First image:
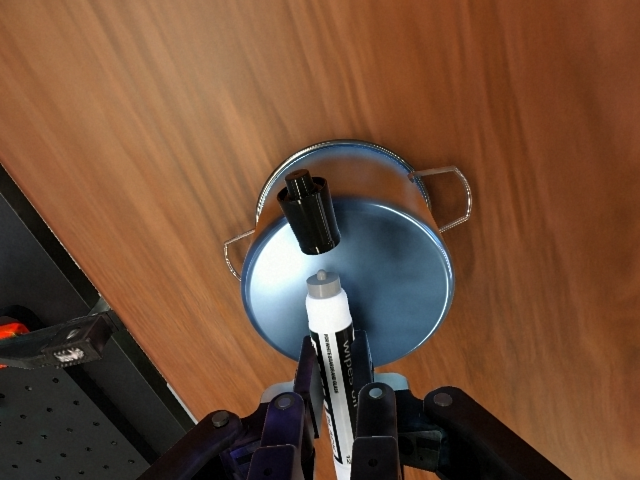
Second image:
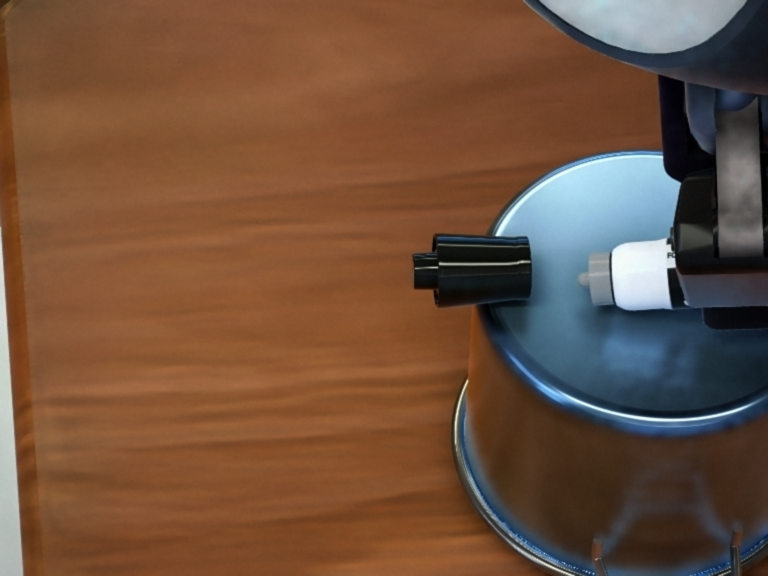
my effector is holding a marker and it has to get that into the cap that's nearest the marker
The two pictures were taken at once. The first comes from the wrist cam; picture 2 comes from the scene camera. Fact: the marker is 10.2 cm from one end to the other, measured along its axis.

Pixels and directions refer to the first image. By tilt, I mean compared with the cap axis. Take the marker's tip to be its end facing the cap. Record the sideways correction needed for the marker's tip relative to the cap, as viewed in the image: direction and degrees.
Left, 9.4°
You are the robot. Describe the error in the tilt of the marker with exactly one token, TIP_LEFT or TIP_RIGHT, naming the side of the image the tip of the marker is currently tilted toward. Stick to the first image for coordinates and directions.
TIP_RIGHT
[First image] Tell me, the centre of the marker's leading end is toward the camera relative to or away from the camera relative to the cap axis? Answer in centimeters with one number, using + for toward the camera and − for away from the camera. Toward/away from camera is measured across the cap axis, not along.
-0.19
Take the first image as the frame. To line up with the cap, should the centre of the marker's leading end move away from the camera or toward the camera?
toward
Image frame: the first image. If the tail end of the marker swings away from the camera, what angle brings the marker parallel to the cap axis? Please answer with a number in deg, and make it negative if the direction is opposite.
11.0
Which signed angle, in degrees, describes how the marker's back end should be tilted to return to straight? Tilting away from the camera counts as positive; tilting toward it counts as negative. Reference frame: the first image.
+11.0°
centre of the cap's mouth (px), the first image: (320, 243)
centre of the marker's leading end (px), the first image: (321, 269)
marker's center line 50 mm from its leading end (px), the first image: (340, 380)
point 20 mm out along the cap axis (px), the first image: (336, 286)
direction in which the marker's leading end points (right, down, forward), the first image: [-0.16, -0.94, -0.28]
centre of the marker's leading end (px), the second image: (577, 280)
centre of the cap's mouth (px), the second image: (528, 267)
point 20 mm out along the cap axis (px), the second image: (609, 264)
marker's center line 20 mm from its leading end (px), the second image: (658, 274)
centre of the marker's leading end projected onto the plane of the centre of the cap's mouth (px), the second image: (529, 282)
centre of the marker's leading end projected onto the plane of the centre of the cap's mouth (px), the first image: (311, 244)
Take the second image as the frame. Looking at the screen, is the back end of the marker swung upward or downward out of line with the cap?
upward
